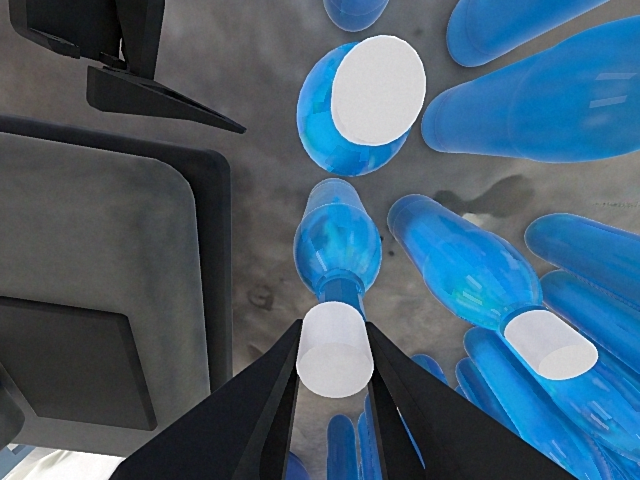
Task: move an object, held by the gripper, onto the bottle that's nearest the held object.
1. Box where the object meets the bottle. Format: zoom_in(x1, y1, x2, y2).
zoom_in(270, 260, 420, 410)
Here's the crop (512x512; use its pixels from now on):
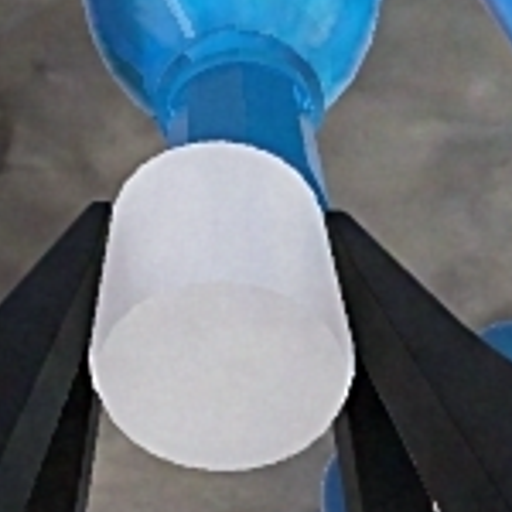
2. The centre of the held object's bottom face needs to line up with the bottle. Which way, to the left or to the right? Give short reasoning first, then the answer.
Leading end at (216,232), bottle at (246,208)
Gap along the axis ≈ 7.7 mm
Pushed straight on, it lands at (215,193)
Its miss has a component of 30.5 px to the left
Scale that way ≈ 6.49 px/mm
Offset = 30.5 / 6.49 = 4.7 mm
Answer: right
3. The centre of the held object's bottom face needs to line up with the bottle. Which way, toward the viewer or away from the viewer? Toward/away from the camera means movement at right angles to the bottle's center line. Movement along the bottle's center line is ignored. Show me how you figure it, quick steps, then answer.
Leading end at (216,232), bottle at (246,208)
Gap along the axis ≈ 7.7 mm
Pushed straight on, it lands at (215,193)
Its miss has a component of 15.6 px toward the viewer
Scale that way ≈ 4.92 px/mm
Offset = 15.6 / 4.92 = 3.2 mm
Answer: away
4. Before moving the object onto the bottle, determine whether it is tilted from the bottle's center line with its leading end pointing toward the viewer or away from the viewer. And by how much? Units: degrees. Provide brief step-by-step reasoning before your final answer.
If it were straight, the object would be seen about 47° from end-on
It's seen about 40° from end-on
Its tail end leans 47 - 40 = 7° toward the viewer, so its leading end points away from the viewer
Answer: away, 7°
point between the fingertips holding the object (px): (216,240)
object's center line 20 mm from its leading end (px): (220,350)
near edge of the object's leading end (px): (210,141)
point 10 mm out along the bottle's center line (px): (250,261)
